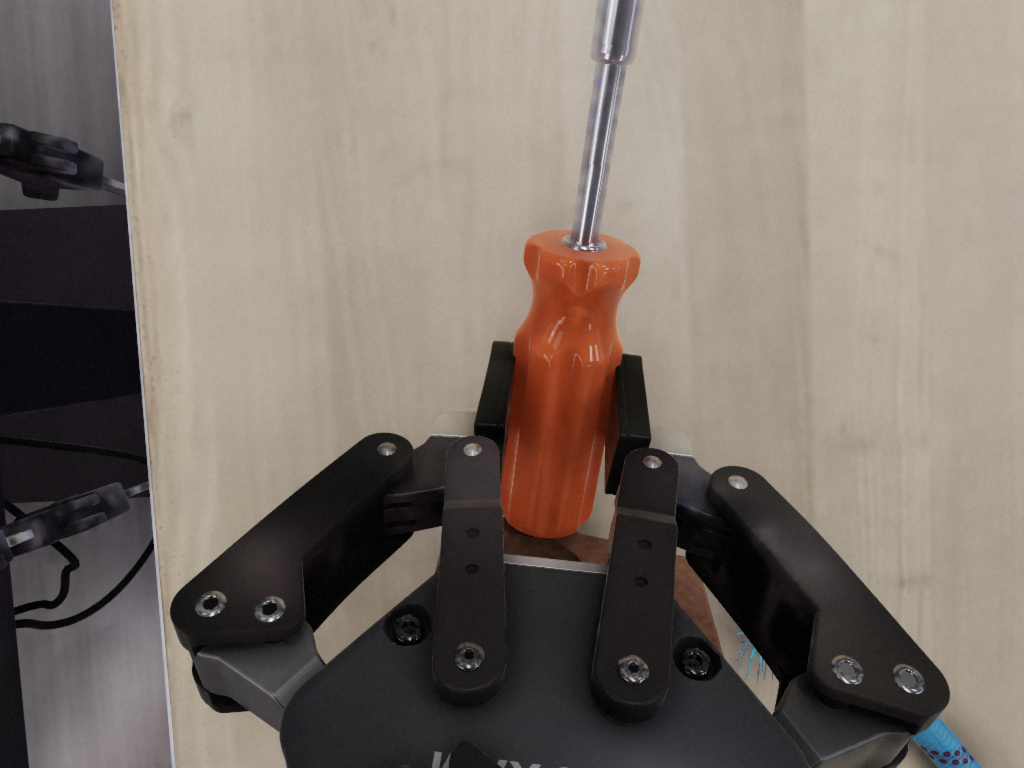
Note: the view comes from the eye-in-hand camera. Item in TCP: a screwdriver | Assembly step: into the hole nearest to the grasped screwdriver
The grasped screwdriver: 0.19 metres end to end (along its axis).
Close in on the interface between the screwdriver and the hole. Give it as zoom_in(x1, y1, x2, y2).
zoom_in(210, 30, 840, 660)
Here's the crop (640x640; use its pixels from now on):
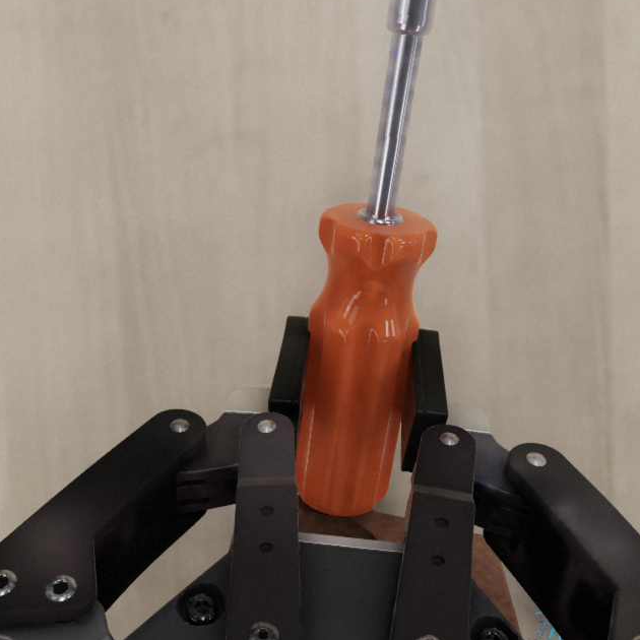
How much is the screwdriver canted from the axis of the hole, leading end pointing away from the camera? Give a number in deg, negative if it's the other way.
+5
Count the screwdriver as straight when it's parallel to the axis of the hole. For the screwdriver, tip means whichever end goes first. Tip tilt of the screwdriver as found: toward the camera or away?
As found, the tip is tilted 5° away from the camera.
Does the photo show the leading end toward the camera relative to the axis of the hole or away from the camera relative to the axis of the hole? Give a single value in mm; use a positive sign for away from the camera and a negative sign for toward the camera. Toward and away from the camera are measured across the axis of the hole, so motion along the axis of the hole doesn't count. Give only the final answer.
+23
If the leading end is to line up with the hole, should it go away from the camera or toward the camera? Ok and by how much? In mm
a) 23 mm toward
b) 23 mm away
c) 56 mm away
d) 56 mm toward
a
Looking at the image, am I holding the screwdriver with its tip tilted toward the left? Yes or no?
No
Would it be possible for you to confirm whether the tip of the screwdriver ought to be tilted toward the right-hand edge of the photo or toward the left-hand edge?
It ought to be tilted toward the left-hand edge.
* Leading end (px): (337, 492)
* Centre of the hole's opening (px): (330, 552)
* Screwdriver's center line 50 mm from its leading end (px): (360, 345)
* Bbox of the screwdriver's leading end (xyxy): [296, 468, 378, 520]
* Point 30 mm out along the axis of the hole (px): (357, 461)
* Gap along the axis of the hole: 4 mm
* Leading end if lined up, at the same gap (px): (334, 541)
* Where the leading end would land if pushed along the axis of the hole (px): (334, 503)
